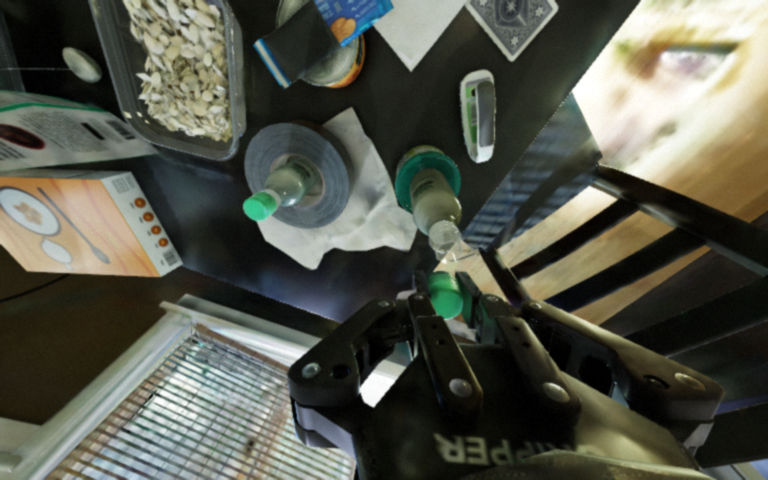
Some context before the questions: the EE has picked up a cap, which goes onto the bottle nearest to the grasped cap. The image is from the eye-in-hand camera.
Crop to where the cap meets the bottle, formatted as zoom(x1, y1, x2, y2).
zoom(380, 230, 490, 340)
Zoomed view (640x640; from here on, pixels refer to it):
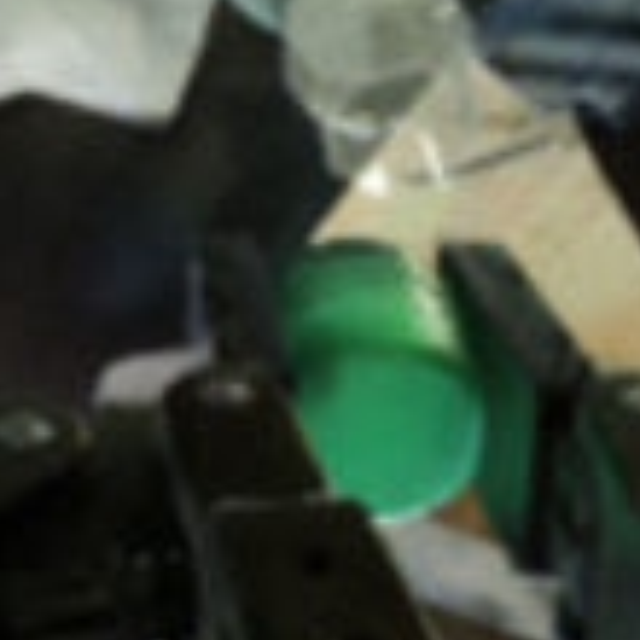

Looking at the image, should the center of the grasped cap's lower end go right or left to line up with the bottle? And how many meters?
Right, 0.013 m

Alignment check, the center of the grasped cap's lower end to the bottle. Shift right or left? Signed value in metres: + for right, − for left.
0.013

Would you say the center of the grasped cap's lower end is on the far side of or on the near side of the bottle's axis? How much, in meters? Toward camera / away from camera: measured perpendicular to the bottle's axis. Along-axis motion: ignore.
Far side, 0.014 m

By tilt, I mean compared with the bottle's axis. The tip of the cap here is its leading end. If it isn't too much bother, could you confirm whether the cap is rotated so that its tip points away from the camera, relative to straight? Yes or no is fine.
Yes

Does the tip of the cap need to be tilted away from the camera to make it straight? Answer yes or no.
no
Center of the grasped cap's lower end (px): (344, 323)
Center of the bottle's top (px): (403, 130)
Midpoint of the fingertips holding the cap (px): (340, 310)
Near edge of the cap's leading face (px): (320, 240)
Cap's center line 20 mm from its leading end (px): (373, 435)
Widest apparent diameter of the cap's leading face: 211 px
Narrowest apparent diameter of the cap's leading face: 167 px
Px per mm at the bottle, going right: 8.2
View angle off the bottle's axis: 36°
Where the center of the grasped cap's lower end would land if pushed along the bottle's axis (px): (326, 236)
